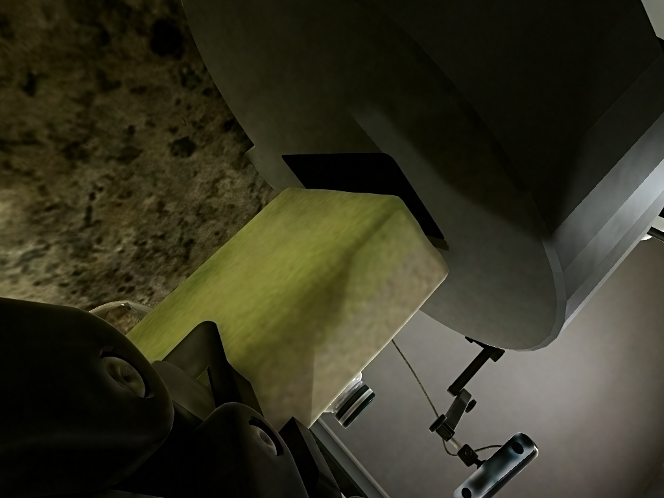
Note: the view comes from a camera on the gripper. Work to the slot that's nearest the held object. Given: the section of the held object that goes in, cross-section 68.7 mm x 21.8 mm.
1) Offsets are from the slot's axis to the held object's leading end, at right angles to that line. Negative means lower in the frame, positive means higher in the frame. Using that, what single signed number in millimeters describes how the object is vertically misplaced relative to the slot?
-7.6 mm
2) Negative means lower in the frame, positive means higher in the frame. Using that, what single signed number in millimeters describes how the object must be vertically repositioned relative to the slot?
+7.6 mm
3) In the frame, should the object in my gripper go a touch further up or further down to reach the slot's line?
up
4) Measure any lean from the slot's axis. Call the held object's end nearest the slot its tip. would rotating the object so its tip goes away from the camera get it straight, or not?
no
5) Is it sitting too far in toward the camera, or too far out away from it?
Too far out away from it
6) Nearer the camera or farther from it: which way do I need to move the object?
Nearer the camera.
